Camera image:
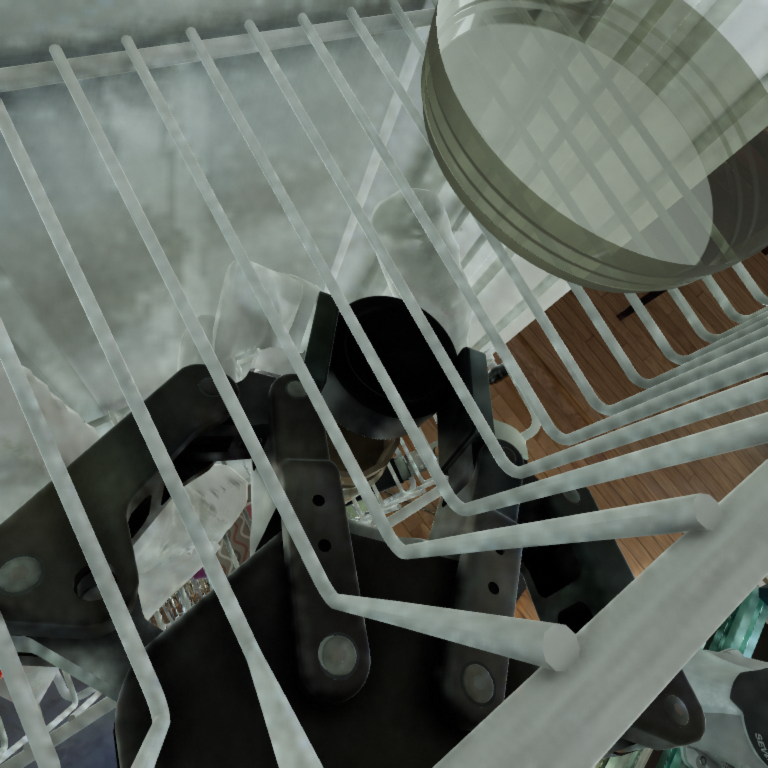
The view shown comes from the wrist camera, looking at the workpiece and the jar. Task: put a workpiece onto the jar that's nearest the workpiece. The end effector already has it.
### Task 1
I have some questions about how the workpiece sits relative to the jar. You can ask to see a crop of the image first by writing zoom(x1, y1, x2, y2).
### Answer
zoom(250, 270, 510, 530)
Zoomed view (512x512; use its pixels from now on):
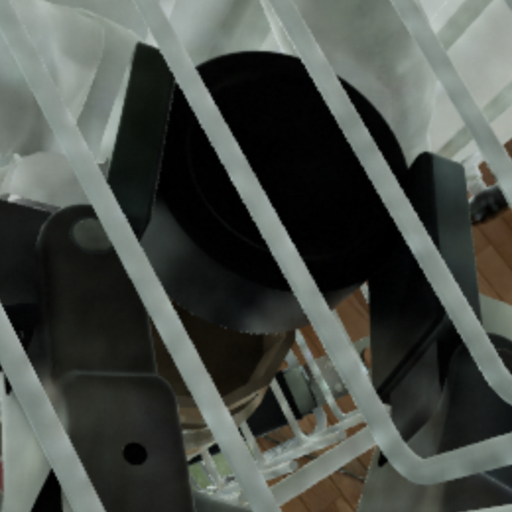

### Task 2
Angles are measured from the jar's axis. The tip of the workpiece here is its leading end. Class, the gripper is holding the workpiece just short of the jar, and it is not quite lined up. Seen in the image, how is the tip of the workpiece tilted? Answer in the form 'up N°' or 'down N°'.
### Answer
down 6°
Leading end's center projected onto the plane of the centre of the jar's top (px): (222, 250)
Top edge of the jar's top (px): (199, 207)
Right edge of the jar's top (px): (298, 313)

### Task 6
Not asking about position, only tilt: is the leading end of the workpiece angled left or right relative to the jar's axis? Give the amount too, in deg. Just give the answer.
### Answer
Left, 5°

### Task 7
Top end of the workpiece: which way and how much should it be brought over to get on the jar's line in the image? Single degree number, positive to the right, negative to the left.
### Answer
-5°
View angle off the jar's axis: 21°
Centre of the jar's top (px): (197, 305)
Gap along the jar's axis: 18.5 mm
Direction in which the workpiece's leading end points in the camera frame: [-0.35, 0.44, 0.82]

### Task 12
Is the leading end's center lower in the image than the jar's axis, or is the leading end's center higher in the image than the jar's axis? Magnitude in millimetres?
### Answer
Higher, 11.3 mm

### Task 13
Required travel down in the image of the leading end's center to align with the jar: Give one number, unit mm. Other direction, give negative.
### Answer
11.3
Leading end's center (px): (247, 214)
